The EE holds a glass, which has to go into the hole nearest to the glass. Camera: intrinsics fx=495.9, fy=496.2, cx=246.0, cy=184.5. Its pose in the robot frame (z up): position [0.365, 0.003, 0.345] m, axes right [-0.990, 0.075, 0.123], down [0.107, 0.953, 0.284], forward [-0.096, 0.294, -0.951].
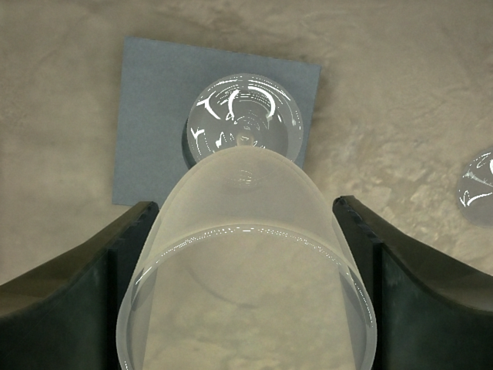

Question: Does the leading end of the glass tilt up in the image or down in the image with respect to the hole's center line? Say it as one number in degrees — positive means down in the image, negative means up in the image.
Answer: -1
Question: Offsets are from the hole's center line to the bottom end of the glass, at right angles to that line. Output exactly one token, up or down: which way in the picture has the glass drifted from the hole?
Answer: up
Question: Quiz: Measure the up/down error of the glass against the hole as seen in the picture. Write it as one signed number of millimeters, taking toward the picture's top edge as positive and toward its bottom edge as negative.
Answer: +13 mm
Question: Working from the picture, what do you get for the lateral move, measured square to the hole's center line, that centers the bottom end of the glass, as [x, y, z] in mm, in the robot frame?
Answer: [4.2, 12.5, 0.0]
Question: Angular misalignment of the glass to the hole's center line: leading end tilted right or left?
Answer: right
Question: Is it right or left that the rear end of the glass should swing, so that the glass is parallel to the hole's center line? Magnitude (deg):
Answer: right, 7°
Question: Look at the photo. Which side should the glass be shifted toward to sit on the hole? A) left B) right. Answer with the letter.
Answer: A
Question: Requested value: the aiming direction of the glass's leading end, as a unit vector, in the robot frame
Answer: [-0.13, -0.02, -0.99]
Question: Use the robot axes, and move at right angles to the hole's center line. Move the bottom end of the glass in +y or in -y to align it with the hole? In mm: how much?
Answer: +y, 12 mm
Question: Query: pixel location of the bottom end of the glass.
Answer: [245, 132]
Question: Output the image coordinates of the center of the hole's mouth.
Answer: [235, 143]
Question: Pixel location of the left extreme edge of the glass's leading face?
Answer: [187, 131]
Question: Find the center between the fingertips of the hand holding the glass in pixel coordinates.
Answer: [244, 191]
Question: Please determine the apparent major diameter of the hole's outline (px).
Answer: 107 px
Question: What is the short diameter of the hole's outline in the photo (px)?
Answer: 104 px
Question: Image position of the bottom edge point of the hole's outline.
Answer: [235, 195]
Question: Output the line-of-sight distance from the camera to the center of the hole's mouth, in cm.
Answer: 33.2 cm
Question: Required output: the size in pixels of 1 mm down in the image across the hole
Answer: 1.5
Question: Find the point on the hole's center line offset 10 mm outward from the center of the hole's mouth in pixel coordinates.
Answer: [237, 146]
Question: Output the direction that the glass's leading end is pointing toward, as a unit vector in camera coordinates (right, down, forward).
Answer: [0.00, -0.31, 0.95]
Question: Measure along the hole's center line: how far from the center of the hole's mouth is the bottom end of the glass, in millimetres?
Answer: Unclear from nearly end-on: probably 8 to 42 mm. A look from the side would settle it.
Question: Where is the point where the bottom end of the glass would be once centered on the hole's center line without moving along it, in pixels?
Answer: [239, 152]
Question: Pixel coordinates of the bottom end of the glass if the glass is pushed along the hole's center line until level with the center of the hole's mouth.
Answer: [240, 124]
